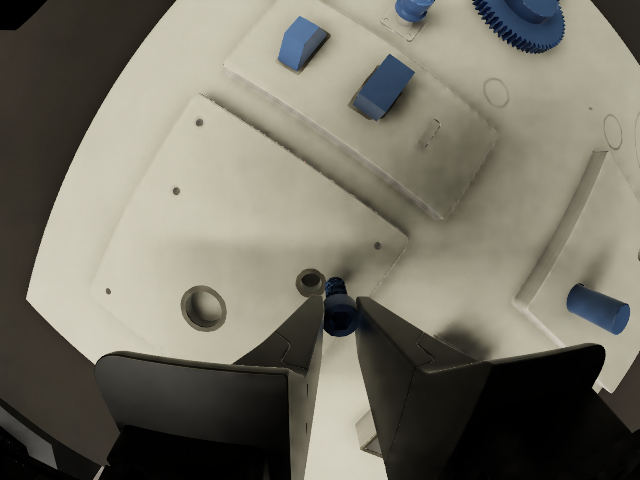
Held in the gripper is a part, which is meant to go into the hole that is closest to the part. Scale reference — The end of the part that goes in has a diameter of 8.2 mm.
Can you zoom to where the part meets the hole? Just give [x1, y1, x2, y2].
[290, 240, 390, 340]
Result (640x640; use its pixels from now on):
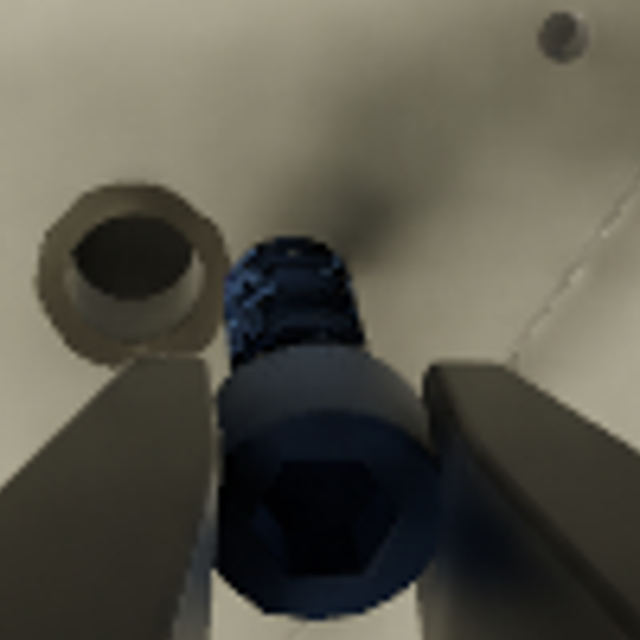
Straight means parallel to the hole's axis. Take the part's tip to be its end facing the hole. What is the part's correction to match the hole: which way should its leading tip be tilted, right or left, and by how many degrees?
Left, 2 degrees
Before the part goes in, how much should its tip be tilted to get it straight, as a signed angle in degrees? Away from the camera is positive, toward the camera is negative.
+7°
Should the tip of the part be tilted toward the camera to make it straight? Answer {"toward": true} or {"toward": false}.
{"toward": false}
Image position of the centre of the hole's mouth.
(134, 279)
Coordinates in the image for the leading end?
(287, 291)
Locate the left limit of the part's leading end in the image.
(222, 300)
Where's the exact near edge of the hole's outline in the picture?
(122, 214)
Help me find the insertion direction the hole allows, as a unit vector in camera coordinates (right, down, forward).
[-0.04, -0.15, 0.99]
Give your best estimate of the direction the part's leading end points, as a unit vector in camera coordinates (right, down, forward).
[-0.03, -0.28, 0.96]
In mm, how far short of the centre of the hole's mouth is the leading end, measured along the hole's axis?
4 mm
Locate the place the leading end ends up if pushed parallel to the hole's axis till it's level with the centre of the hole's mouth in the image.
(282, 274)
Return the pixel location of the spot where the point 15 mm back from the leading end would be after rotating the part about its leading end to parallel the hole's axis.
(309, 367)
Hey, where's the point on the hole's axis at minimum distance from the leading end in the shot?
(134, 296)
